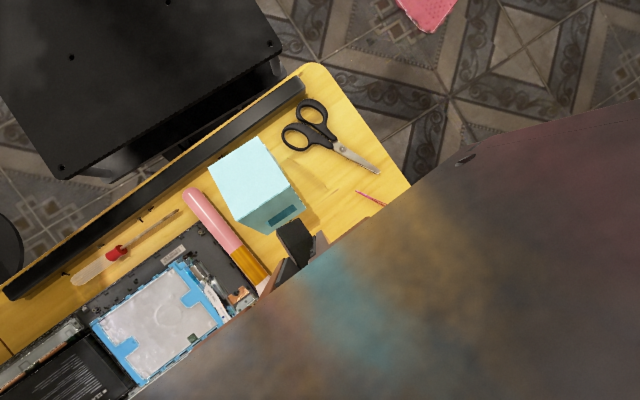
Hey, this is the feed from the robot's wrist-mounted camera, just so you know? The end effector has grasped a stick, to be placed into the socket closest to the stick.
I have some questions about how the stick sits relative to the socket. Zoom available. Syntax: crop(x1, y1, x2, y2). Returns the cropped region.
crop(230, 190, 330, 290)
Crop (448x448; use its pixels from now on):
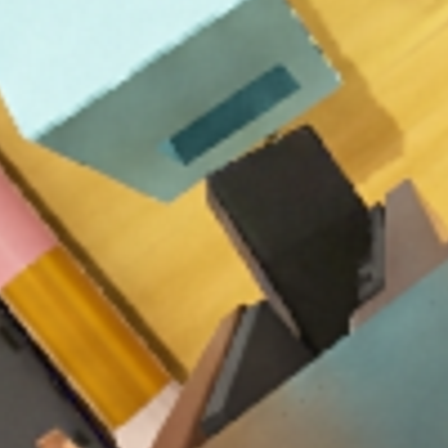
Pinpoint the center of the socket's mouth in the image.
(231,116)
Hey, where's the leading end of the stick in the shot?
(255,158)
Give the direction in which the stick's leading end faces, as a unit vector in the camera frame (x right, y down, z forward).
[-0.56, -0.76, 0.34]
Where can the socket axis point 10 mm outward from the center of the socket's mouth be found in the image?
(262,166)
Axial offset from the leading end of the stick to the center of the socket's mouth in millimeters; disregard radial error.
10.5 mm
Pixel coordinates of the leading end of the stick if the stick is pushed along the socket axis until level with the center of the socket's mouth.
(222,104)
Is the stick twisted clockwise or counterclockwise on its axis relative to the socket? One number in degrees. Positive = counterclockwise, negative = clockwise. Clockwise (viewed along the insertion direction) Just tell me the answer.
-21
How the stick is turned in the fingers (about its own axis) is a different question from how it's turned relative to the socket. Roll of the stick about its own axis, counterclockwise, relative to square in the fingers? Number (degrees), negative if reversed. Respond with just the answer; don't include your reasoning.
-27
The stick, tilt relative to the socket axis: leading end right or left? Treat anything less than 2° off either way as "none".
none
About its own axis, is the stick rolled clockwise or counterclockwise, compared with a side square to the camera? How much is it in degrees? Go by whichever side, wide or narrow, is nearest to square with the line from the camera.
14° clockwise
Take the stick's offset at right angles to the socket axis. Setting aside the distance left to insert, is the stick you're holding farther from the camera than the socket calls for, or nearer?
Nearer
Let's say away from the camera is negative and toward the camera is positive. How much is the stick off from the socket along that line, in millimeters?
+6.1 mm
